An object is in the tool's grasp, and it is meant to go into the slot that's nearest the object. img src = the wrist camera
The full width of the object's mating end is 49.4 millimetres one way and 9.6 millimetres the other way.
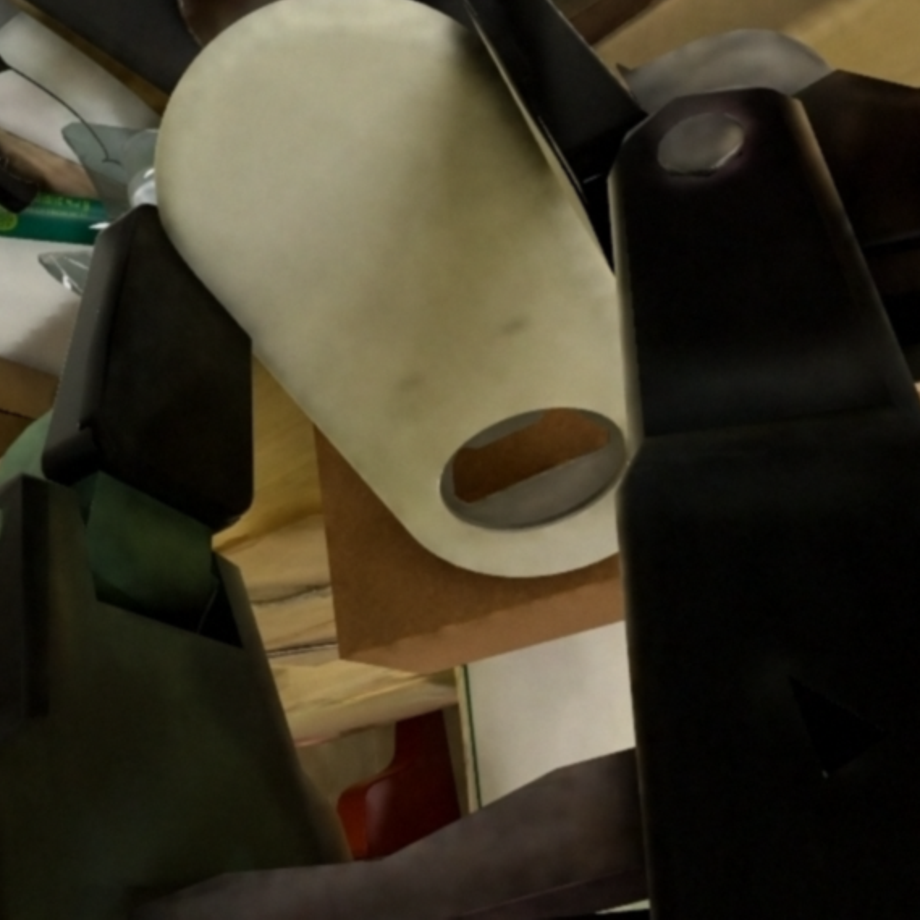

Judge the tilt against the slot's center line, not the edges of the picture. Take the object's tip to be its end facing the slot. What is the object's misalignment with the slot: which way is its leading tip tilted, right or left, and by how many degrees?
Right, 9.7 degrees
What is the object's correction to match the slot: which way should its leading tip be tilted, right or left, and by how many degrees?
Left, 9.7 degrees
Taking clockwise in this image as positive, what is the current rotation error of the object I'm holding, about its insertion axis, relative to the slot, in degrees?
-3.0°
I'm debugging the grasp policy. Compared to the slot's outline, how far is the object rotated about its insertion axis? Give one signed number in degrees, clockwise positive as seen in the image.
-3.0°
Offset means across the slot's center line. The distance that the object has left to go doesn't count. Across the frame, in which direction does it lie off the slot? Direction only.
right
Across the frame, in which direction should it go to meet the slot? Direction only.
left
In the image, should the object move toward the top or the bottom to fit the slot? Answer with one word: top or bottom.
top
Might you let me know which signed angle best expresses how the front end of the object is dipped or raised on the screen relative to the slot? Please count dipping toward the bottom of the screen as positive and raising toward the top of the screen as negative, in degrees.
+23.1°
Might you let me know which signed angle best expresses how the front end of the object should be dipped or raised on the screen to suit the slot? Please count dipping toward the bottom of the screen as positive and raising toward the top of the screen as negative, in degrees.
-23.1°
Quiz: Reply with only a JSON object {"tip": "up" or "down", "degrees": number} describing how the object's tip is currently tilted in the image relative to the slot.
{"tip": "down", "degrees": 23.1}
